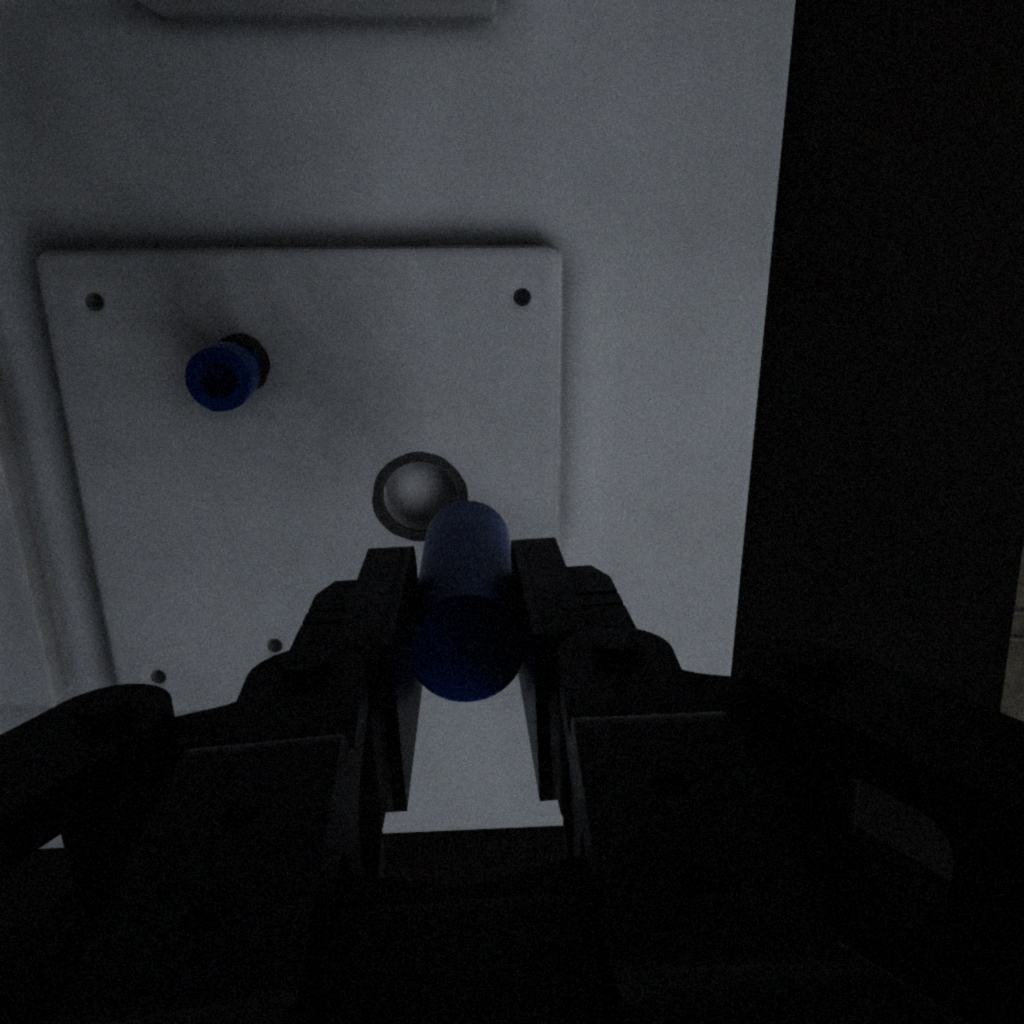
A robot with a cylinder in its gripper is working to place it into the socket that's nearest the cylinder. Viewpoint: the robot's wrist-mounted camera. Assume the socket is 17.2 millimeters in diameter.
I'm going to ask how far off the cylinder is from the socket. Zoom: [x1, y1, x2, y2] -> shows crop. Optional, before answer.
[240, 430, 590, 780]
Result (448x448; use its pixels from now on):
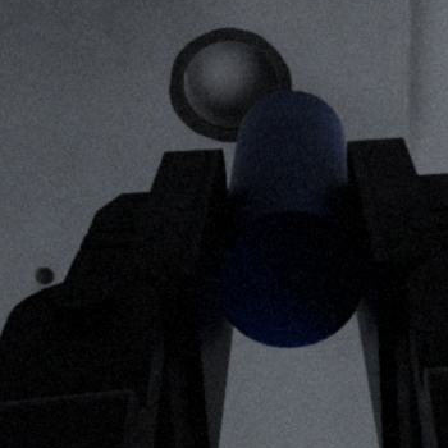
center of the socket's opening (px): (230, 86)
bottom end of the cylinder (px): (291, 140)
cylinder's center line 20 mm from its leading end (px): (290, 187)
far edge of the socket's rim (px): (228, 130)
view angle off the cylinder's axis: 18.2°
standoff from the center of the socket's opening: 33.5 mm
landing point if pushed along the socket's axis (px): (290, 72)
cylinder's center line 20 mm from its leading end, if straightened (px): (292, 196)

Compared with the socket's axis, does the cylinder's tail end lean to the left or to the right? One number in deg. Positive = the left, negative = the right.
0.9

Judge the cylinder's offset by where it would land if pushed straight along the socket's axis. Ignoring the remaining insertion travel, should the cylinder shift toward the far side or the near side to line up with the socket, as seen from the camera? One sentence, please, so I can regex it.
It should shift toward the far side.

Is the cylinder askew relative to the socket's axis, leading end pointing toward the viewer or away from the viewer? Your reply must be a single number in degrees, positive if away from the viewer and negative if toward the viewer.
3.5

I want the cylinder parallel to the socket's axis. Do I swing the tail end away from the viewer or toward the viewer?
away
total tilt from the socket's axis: 3.6°
